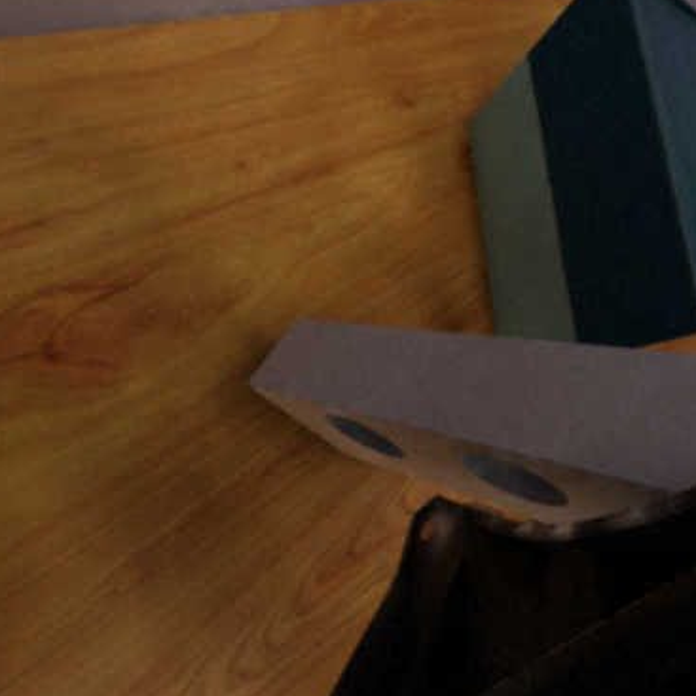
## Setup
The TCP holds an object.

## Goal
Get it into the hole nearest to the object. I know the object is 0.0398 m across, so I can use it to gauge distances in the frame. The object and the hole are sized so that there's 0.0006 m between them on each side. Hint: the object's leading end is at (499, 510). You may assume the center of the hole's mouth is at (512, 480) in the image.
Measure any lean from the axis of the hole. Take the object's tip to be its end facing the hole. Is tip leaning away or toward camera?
toward
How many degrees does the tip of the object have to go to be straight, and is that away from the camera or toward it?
4°, away from the camera
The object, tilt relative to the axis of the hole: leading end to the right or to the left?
right
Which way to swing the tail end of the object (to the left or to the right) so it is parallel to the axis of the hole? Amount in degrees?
right, 8 degrees
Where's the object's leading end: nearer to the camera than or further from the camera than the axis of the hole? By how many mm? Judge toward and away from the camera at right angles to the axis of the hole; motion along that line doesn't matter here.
Unclear from this view: somewhere between 11 mm nearer and 1 mm further. I'd look again from closer, or from another side.
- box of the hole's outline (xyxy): [459, 453, 569, 506]
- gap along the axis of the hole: 12 mm
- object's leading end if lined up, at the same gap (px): (500, 513)
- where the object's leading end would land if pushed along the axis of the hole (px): (511, 477)
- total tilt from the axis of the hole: 9 degrees
